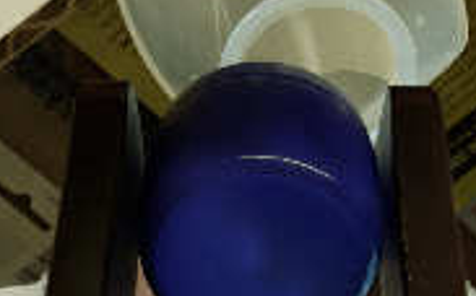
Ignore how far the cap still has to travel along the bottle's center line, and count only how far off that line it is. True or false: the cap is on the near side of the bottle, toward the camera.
True

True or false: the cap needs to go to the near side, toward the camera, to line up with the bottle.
False

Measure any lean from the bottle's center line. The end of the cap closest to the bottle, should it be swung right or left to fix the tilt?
It should be swung left.

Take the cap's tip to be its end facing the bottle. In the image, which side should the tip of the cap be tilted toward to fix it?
Left

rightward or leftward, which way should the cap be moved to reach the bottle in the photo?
rightward
